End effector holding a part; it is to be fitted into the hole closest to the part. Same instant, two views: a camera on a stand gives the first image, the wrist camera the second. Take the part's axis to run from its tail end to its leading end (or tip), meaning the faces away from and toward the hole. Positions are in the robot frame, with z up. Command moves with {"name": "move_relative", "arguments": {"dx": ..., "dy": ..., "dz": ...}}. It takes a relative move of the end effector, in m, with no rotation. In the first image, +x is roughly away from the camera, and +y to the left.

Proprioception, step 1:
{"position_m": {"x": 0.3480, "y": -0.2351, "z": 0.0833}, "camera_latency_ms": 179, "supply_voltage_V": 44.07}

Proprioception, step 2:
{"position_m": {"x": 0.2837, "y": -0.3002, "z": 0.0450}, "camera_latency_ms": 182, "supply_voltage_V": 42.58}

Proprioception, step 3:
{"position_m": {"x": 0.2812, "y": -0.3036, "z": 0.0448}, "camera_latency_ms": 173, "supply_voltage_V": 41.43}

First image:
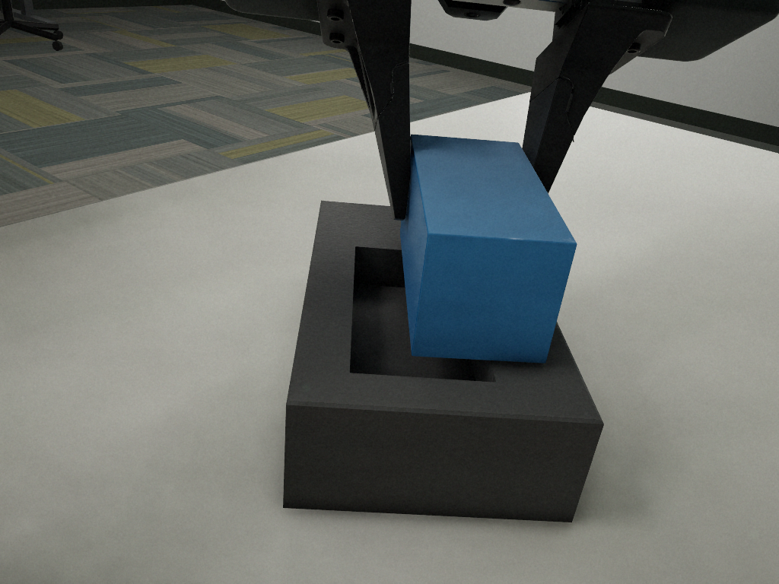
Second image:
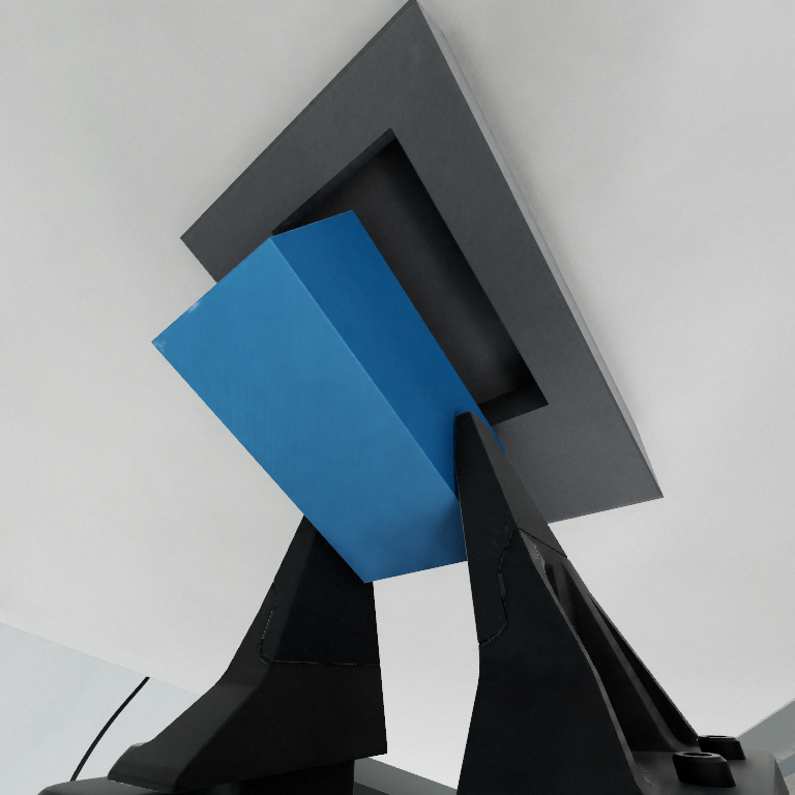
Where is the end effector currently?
{"x": 0.2812, "y": -0.3036, "z": 0.0448}
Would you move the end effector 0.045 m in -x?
{"name": "move_relative", "arguments": {"dx": -0.0450, "dy": 0.0000, "dz": 0.0000}}
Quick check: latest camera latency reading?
173 ms
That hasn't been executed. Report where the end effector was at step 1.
{"x": 0.3480, "y": -0.2351, "z": 0.0833}
